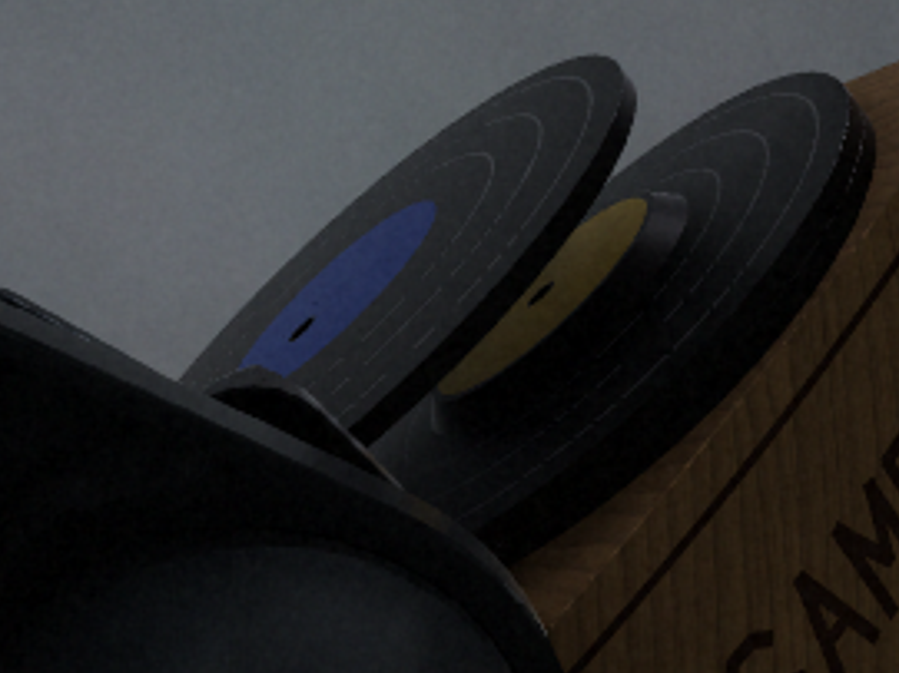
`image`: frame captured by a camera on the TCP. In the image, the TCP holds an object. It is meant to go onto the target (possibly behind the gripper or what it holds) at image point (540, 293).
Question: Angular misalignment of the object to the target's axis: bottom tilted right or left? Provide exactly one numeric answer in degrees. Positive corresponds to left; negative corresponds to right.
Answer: 2
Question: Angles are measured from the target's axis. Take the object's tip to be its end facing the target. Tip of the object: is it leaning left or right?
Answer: Left.
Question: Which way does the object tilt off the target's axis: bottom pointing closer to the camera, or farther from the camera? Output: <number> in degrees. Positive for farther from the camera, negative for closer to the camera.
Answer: 7
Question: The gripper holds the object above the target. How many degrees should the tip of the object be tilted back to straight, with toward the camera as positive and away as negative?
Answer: +7°
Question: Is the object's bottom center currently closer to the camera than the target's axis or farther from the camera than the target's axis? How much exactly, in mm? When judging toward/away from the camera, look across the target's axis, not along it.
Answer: Hard to tell from this view: probably between 3.0 mm closer and 10.0 mm farther. I'd look again from closer, or from another side.
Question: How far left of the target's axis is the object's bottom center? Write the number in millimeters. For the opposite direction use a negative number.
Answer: 31.9
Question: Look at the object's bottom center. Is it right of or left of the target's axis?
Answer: left
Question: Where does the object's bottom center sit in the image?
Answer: [342, 311]
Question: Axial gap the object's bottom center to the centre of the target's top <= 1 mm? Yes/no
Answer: no
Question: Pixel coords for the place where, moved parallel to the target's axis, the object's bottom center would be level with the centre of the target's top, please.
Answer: [428, 398]
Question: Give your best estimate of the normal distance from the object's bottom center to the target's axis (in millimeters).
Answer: 32.0 mm
